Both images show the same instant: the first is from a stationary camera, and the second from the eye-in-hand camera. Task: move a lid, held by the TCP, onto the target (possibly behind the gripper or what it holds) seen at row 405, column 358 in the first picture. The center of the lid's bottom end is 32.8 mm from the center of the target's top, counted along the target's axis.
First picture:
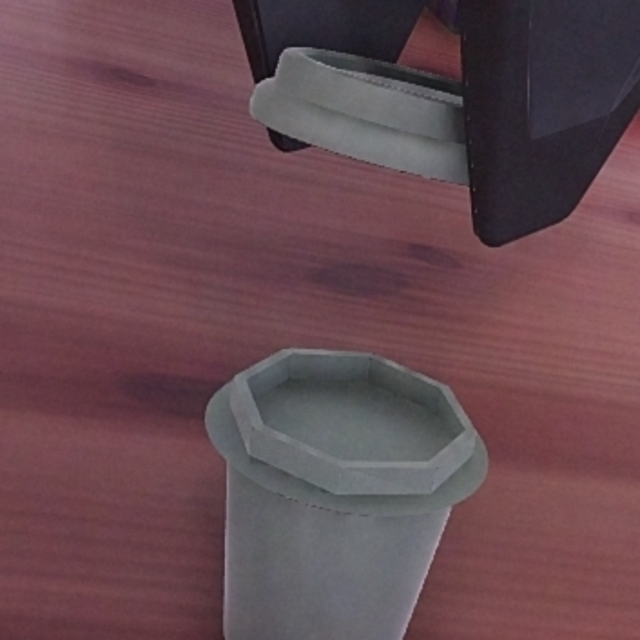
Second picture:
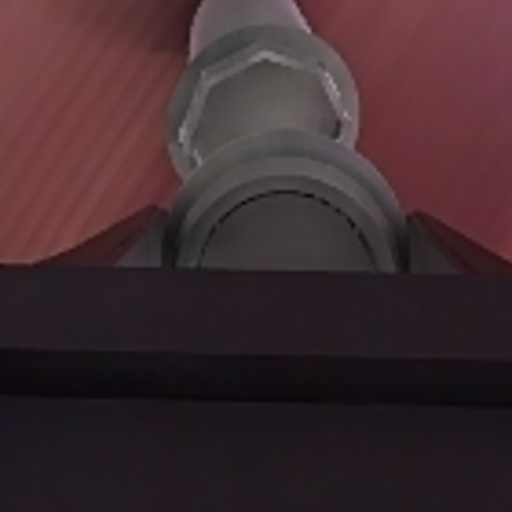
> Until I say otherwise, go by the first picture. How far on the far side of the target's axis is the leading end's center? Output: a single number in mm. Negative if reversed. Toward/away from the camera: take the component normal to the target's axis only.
2.2

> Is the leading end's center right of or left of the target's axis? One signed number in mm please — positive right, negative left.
0.6

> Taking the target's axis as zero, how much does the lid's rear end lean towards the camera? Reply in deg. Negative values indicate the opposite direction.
-9.4

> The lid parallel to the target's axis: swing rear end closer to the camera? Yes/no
yes
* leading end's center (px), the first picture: (414, 149)
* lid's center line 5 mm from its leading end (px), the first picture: (422, 104)
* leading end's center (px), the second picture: (285, 258)
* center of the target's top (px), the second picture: (267, 135)
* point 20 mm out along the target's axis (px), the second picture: (282, 211)
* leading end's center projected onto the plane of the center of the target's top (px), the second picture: (260, 125)
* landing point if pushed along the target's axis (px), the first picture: (365, 398)
